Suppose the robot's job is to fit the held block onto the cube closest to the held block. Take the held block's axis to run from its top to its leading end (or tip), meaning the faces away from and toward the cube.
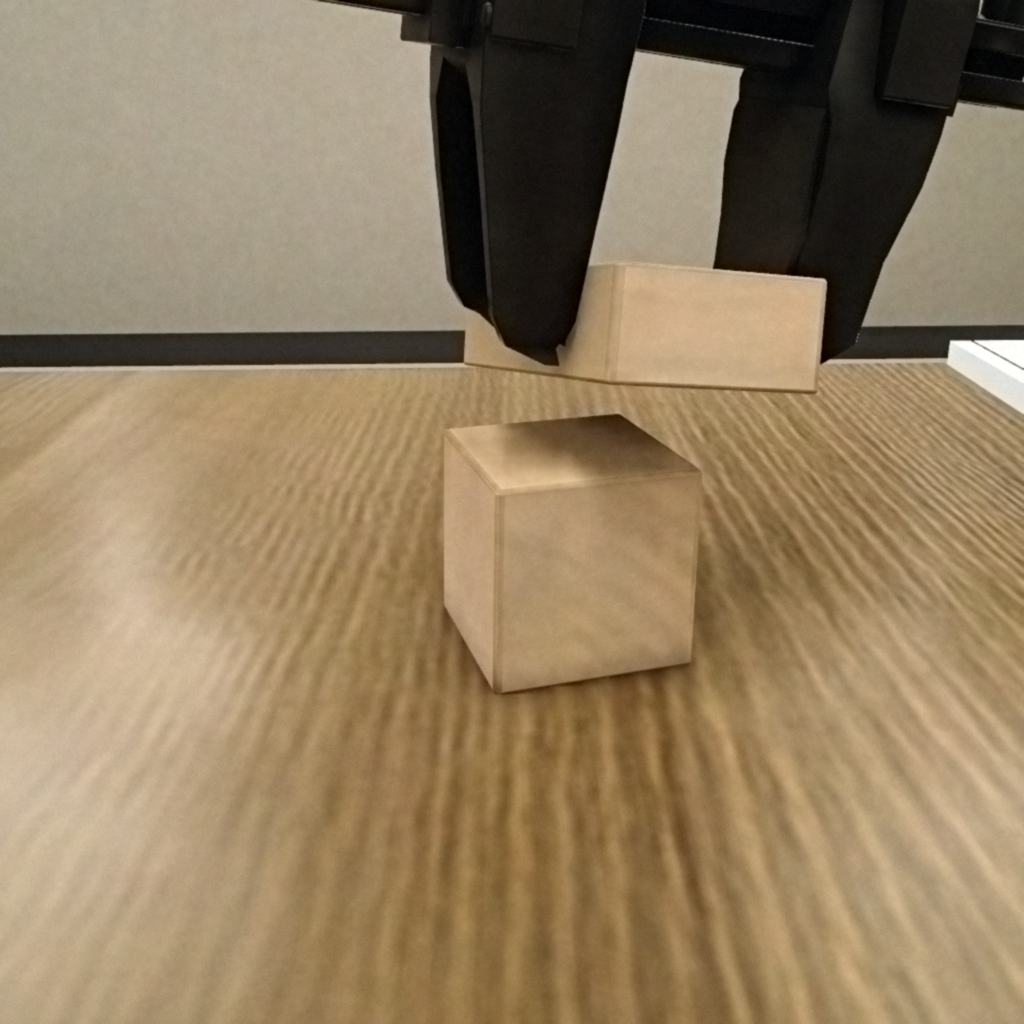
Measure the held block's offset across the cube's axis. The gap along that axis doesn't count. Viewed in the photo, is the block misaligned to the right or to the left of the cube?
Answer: Right
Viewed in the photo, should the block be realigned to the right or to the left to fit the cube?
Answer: Left
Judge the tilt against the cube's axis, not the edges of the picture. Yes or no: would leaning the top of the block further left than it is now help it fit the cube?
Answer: yes
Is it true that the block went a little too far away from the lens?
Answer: Yes
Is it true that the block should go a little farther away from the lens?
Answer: No
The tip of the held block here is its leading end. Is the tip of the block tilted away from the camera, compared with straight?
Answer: No
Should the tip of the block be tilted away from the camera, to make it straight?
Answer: Yes
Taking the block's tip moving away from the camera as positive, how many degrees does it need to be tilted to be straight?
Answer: 12°
